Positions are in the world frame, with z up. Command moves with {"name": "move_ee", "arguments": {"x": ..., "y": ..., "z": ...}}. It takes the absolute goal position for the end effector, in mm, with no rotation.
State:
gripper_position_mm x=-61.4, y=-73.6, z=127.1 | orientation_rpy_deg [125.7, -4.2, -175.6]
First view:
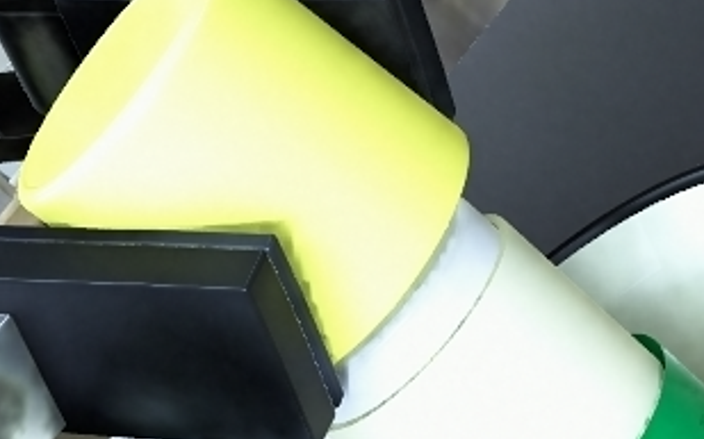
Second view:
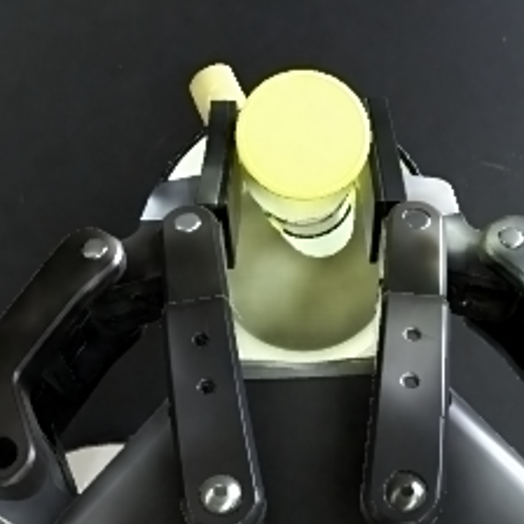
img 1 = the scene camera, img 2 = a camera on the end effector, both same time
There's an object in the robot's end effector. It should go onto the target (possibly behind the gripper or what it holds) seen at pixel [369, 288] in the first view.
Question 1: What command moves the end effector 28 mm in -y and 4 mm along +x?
{"name": "move_ee", "arguments": {"x": -57.4, "y": -101.6, "z": 127.1}}
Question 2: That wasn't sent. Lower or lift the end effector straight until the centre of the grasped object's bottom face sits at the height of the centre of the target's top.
{"name": "move_ee", "arguments": {"x": -61.4, "y": -73.6, "z": 123.8}}
